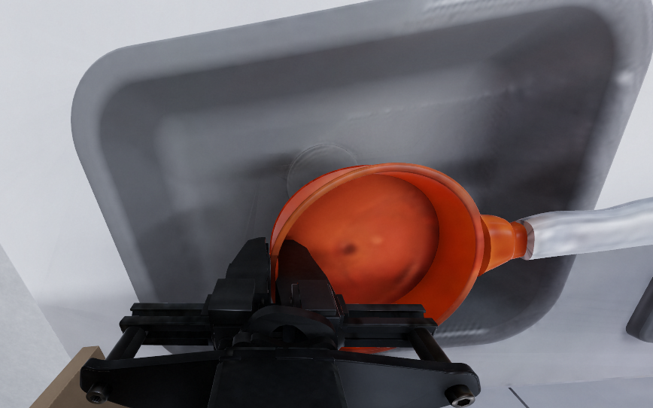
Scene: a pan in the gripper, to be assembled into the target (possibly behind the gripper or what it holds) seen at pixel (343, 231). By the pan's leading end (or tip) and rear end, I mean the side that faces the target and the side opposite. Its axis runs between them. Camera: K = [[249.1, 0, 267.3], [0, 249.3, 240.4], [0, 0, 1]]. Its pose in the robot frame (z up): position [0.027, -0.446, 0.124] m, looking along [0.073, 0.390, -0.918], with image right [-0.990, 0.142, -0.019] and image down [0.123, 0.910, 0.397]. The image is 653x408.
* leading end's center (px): (354, 250)
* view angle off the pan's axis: 31 degrees
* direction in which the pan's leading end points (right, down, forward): [0.01, -0.40, 0.92]
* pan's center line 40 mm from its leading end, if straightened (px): (387, 296)
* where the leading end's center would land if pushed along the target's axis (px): (354, 249)

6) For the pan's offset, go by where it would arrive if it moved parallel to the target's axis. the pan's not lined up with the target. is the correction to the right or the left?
to the left

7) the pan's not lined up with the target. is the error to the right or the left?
to the right

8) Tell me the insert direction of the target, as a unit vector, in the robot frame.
[0.00, 0.00, -1.00]

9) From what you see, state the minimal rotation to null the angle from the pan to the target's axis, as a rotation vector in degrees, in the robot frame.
[0, 0, 0]

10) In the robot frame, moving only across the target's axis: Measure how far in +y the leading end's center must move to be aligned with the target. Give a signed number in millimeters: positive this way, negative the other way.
-11.2

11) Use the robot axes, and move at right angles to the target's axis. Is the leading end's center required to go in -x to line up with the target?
no

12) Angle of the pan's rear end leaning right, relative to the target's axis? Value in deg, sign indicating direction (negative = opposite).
0

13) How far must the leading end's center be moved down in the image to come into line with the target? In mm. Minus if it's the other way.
-10.4

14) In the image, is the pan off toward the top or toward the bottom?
Bottom
